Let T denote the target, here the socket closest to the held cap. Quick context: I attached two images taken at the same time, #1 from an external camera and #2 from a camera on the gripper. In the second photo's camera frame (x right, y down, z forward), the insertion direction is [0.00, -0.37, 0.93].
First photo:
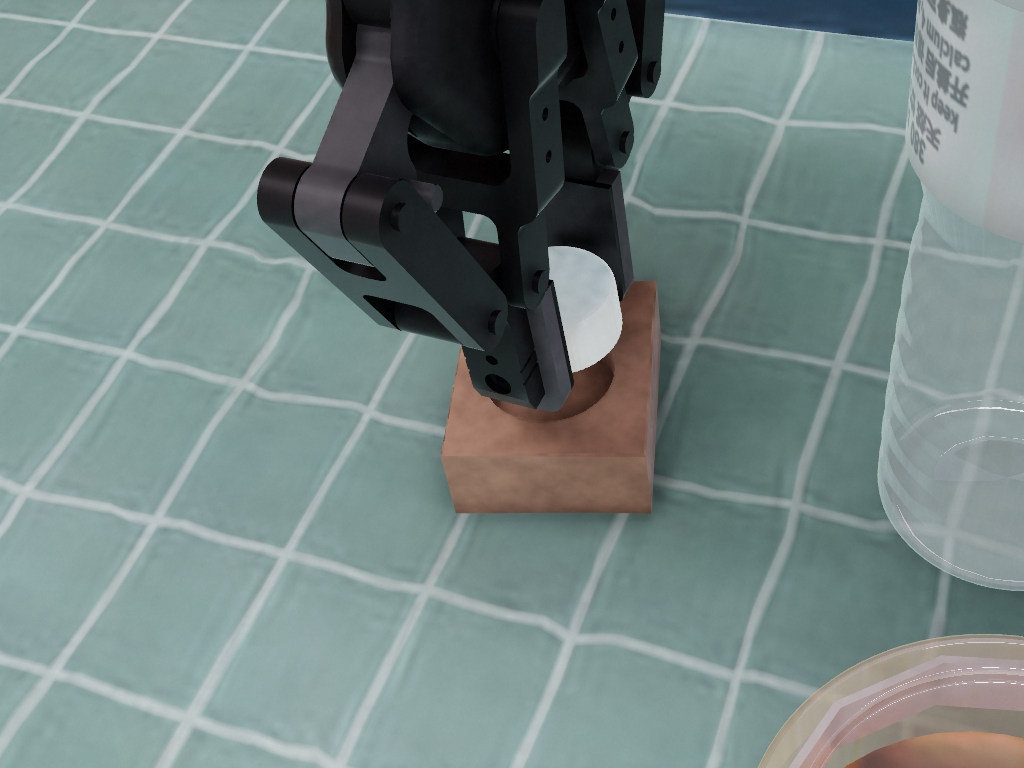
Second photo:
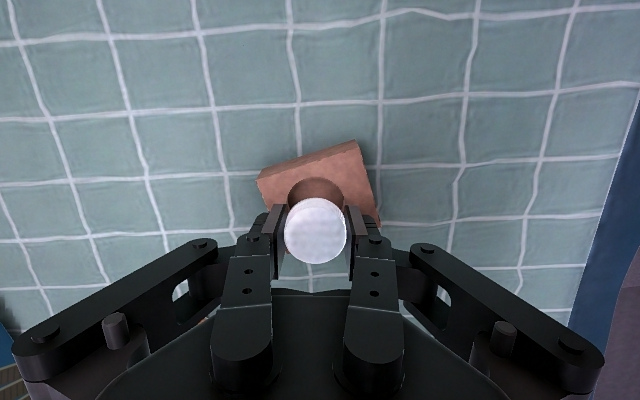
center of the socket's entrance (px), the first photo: (548, 371)
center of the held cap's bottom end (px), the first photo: (558, 329)
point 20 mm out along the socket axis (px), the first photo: (539, 314)
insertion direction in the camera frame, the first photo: [0.13, 0.66, 0.74]
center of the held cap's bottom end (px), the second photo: (315, 225)
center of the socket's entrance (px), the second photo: (315, 204)
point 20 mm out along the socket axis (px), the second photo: (315, 220)
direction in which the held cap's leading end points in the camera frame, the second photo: [0.00, -0.34, 0.94]
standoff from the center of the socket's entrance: 16 mm
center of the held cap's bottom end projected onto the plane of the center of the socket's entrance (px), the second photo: (315, 212)
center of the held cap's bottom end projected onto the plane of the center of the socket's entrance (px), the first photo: (565, 375)
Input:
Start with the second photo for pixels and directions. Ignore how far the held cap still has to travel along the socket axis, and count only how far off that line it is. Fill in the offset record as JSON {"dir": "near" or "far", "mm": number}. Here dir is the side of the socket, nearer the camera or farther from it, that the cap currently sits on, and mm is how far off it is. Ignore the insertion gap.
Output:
{"dir": "far", "mm": 5}
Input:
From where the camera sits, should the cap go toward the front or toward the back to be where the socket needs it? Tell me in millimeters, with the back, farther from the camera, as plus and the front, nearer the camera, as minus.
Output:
-5 mm
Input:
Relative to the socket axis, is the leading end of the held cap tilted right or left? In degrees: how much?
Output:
0°
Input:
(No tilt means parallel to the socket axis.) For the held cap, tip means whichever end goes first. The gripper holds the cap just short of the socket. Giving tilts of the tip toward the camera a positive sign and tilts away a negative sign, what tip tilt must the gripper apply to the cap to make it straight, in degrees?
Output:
+2°
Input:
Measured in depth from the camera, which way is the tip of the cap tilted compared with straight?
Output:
Away from the camera
